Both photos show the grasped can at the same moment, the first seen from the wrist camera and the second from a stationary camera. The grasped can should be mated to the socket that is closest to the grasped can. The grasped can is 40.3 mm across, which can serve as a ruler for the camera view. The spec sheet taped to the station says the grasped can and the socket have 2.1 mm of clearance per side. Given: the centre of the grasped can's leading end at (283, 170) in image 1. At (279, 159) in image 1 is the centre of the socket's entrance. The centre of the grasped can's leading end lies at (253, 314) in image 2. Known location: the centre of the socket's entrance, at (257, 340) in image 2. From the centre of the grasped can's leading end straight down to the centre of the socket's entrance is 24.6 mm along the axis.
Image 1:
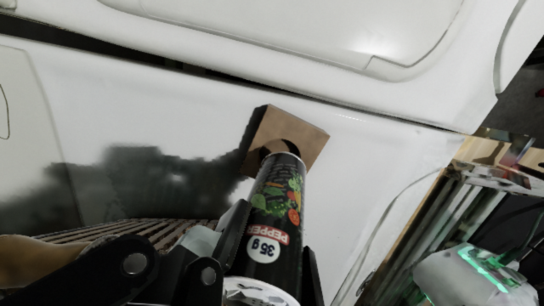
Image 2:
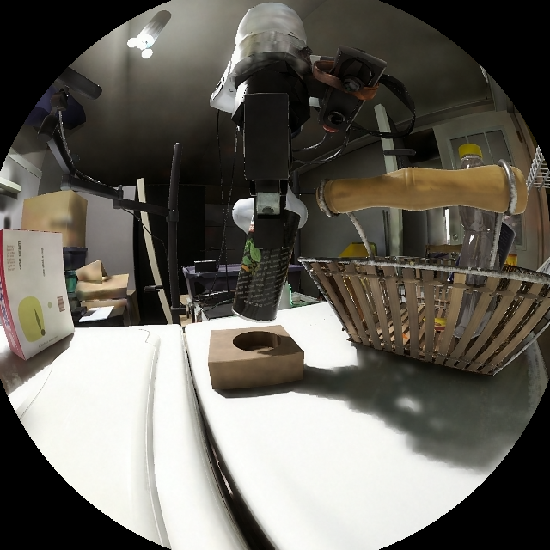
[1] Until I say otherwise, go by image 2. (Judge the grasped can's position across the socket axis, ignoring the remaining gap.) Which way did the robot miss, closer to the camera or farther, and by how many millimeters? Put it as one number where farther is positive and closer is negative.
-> +2.7 mm
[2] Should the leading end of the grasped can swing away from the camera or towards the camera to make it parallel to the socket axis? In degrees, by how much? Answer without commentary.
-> Towards, 2.0 degrees
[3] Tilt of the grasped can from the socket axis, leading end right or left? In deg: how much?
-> Left, 13.7 degrees
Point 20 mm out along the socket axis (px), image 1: (279, 168)
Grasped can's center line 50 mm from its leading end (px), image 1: (272, 218)
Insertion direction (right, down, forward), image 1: [0.03, -0.37, 0.93]
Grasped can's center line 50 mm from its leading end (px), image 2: (266, 258)
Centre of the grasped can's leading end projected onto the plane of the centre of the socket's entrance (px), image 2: (254, 339)
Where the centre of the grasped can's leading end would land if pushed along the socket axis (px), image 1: (282, 159)
